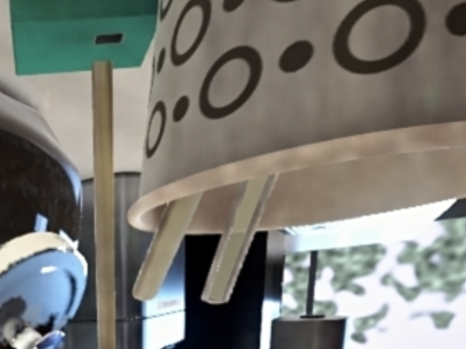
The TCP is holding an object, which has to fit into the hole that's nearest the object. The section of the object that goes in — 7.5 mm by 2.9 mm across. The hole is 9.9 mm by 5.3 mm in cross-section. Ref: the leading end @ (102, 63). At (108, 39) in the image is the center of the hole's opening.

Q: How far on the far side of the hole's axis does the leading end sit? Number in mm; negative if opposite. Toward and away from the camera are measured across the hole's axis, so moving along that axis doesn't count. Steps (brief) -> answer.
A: Leading end at (102, 63), hole at (108, 39)
Gap along the axis ≈ 8.8 mm
Pushed straight in, it lands at (101, 34)
Its miss has a component of 5.5 px toward the camera
Scale that way ≈ 1.72 px/mm
Offset = 5.5 / 1.72 = 3.2 mm
So: -3.2
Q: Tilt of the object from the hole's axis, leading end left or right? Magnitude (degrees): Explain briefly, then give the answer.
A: Leading end at (102, 63)
50 mm back along its center line: (104, 210)
If it were straight, that would be at (105, 210)
The difference has a component of 0.6 px left
At about 2.59 px/mm, that's 0.6 / 2.59 = 0.2 mm
Its tail end leans asin(0.2 / 50) = 0° that way
So: 0°
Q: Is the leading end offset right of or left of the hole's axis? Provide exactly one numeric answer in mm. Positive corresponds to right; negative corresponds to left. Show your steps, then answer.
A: Leading end at (102, 63), hole at (108, 39)
Gap along the axis ≈ 8.8 mm
Pushed straight in, it lands at (101, 34)
Its miss has a component of 7.5 px left
Scale that way ≈ 2.83 px/mm
Offset = 7.5 / 2.83 = 2.7 mm
So: -2.7
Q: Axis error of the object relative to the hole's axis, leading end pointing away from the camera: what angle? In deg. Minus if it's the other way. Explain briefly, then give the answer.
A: If it were straight, the object would be seen about 64° from end-on
It's seen about 64° from end-on
Its tail end leans 64 - 64 = 0°
So: 0
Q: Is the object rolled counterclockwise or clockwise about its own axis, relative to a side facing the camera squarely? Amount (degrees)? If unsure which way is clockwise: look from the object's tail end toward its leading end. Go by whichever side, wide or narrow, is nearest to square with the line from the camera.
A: 12° clockwise
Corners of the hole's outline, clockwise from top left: (96, 35), (123, 33), (120, 42), (94, 44)
